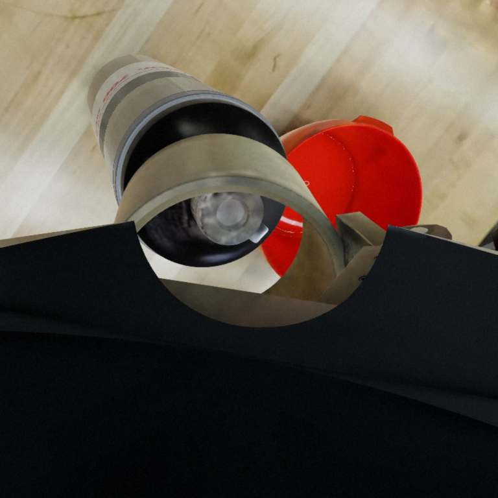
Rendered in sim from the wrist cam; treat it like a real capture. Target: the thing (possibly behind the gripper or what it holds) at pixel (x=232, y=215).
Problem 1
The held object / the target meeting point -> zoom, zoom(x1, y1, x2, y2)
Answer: zoom(40, 60, 340, 360)
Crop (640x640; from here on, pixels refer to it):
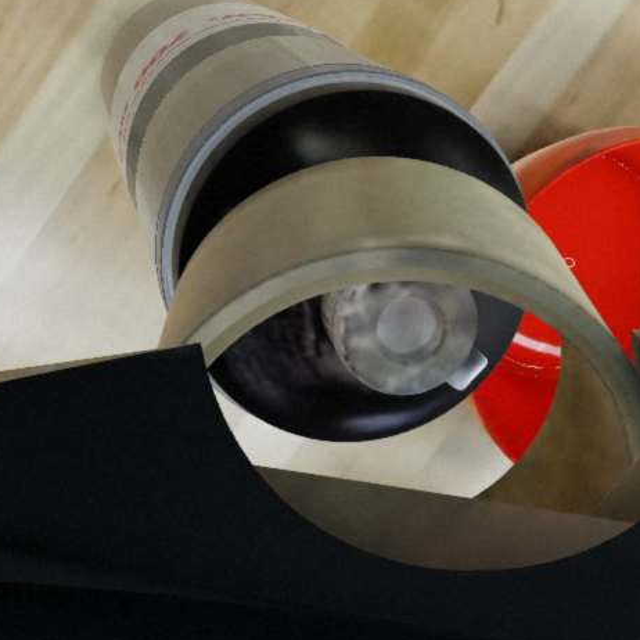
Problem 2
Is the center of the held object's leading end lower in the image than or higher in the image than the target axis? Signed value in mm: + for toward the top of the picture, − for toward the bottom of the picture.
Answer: -0.8
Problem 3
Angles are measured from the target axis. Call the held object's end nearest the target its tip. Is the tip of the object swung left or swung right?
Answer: It's swung right.
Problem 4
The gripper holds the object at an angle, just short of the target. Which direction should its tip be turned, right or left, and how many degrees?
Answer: Left, 10.8 degrees
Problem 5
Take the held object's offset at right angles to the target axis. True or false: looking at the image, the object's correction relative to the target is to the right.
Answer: True
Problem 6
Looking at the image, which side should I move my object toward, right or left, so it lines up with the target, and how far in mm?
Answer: Right, 8.3 mm
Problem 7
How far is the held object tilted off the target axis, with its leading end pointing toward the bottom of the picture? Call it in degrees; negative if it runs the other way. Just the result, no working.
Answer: -1.0
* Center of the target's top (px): [411, 330]
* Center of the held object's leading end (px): [378, 363]
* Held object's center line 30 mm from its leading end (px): [393, 449]
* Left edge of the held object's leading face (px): [163, 371]
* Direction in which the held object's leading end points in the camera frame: [-0.11, -0.40, 0.91]
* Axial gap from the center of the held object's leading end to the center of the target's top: 10.9 mm
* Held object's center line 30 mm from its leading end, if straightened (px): [435, 442]
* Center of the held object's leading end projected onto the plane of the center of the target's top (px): [361, 340]
